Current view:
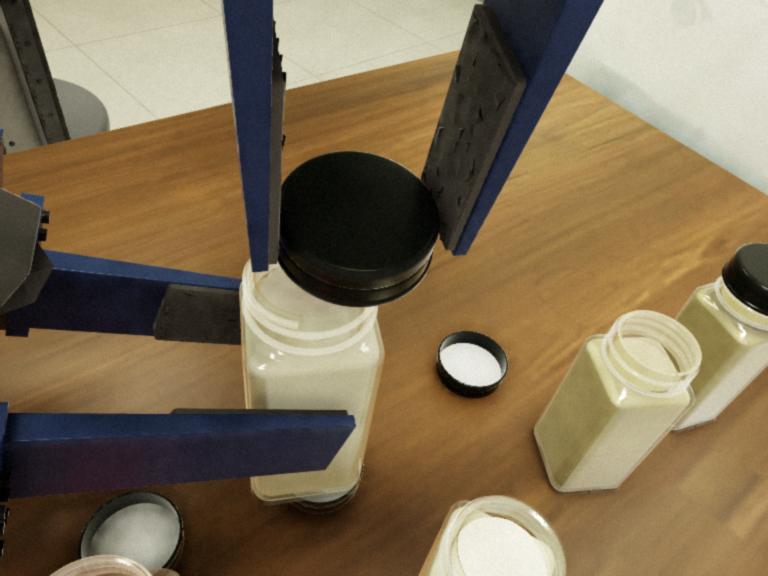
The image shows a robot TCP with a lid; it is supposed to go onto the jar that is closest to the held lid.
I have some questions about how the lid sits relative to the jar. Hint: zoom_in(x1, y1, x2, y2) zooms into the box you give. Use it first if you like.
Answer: zoom_in(210, 70, 540, 400)
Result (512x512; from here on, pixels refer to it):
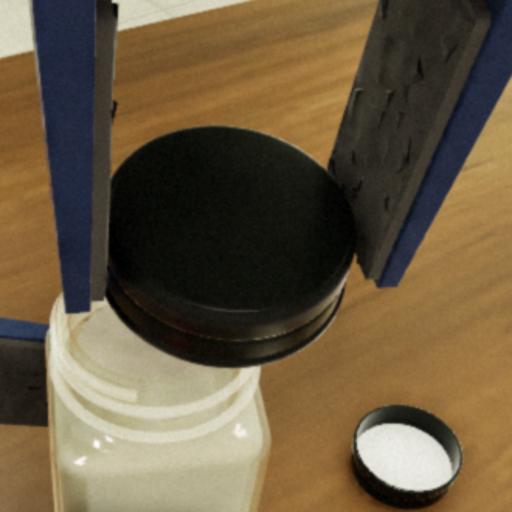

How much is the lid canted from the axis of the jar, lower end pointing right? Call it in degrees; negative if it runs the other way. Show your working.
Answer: Lower end at [222, 263]
10 mm back along its center line: [230, 224]
If it were straight, that would be at [227, 216]
The difference has a component of 2.7 px right
At about 6.35 px/mm, that's 2.7 / 6.35 = 0.4 mm
Its upper end leans asin(0.4 / 10) = 2° that way, so its lower end points left
Final answer: -2

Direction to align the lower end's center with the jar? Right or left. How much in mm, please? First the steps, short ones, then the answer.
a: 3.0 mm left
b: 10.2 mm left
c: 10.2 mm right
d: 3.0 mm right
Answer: Lower end at [222, 263], jar at [158, 310]
Gap along the axis ≈ 12.8 mm
Pushed straight on, it lands at [216, 317]
Its miss has a component of 58.4 px right
Scale that way ≈ 5.71 px/mm
Offset = 58.4 / 5.71 = 10.2 mm
Final answer: b

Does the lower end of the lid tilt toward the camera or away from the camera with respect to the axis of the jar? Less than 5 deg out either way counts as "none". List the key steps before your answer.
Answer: If it were straight, the lid would be seen about 49° from end-on
It's seen about 39° from end-on
Its upper end leans 49 - 39 = 10° toward the camera, so its lower end points away from the camera
Final answer: away

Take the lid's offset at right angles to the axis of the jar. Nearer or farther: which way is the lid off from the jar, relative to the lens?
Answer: Nearer

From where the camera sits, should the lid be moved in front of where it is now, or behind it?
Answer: behind
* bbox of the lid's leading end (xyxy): [96, 172, 343, 370]
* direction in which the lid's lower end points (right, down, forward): [-0.16, 0.55, 0.82]
